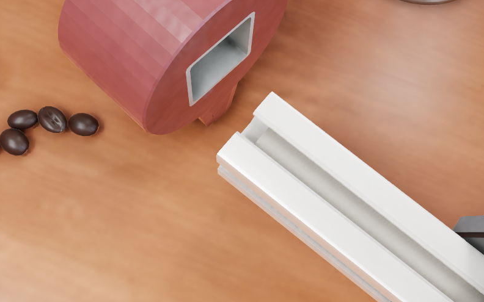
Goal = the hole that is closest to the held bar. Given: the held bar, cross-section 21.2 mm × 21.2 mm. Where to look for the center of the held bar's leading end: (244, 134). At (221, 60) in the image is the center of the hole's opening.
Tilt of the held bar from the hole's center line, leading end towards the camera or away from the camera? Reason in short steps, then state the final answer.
Leading end at (244, 134)
50 mm back along its center line: (401, 258)
If it were straight, that would be at (394, 269)
The difference has a component of 1.2 px away from the camera
At about 0.56 px/mm, that's 1.2 / 0.56 = 2.1 mm
Its rear end leans asin(2.1 / 50) = 2° that way, so its leading end points towards the camera
Answer: towards
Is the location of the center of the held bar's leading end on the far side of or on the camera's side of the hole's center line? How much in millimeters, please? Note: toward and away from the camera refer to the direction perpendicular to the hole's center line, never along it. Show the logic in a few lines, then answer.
Leading end at (244, 134), hole at (221, 60)
Gap along the axis ≈ 20.7 mm
Pushed straight in, it lands at (186, 81)
Its miss has a component of 11.0 px towards the camera
Scale that way ≈ 1.22 px/mm
Offset = 11.0 / 1.22 = 9.0 mm
Answer: 9.0 mm to the camera's side
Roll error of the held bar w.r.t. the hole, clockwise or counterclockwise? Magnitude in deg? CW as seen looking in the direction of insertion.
3 degrees counterclockwise
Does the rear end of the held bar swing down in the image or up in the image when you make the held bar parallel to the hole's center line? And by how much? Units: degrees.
4 degrees down
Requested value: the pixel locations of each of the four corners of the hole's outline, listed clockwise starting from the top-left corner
(189, 68), (251, 15), (247, 54), (193, 103)
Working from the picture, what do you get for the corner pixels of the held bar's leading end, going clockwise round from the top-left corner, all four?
(272, 89), (267, 116), (217, 174), (216, 154)
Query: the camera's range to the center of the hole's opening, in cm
16.3 cm
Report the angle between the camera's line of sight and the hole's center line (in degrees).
72
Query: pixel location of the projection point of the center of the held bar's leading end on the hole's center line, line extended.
(275, 109)
